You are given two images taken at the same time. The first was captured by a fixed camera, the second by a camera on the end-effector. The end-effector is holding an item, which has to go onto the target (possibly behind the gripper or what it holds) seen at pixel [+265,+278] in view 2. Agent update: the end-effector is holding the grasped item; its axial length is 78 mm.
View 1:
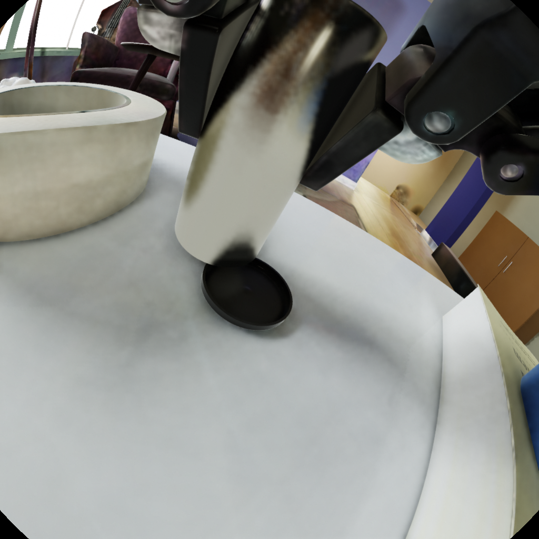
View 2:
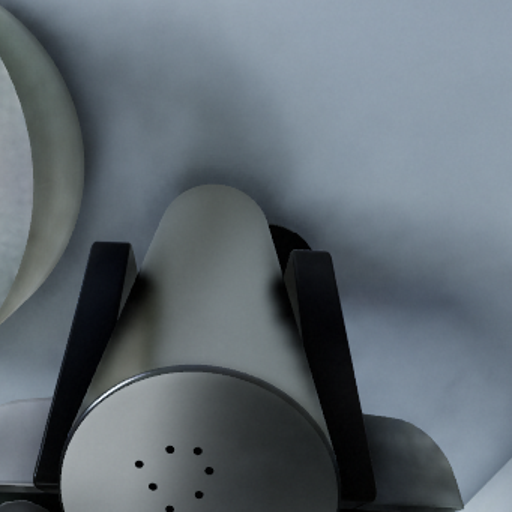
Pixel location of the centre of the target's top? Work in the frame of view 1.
[249, 285]
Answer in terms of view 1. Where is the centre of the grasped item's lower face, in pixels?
[218, 233]
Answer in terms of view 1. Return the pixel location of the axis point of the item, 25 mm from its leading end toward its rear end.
[243, 172]
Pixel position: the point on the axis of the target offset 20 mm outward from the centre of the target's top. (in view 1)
[275, 239]
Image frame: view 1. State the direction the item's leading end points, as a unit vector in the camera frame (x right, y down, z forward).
[-0.41, 0.63, 0.66]
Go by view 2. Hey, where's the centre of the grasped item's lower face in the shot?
[213, 238]
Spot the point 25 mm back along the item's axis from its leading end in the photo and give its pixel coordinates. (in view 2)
[211, 278]
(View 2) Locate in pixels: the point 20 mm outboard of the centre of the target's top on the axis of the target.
[272, 306]
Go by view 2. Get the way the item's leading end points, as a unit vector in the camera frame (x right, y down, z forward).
[0.04, -0.17, 0.98]
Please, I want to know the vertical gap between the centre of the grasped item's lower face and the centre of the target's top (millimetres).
6.4
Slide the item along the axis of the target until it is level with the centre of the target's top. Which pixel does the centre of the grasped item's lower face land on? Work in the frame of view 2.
[214, 232]
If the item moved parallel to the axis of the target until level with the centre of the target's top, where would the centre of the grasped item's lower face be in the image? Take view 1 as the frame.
[213, 246]
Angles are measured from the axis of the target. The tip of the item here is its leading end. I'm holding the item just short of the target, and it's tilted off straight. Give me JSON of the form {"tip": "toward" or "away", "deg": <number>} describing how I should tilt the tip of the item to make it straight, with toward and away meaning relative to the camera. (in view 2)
{"tip": "away", "deg": 5.9}
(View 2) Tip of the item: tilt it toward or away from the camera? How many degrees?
Away, 5.9°
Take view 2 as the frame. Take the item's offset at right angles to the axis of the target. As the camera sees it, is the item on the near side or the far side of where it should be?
the near side
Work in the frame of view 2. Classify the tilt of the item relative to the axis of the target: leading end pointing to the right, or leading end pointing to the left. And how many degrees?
1.3 deg right
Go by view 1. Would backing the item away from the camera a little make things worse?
Yes
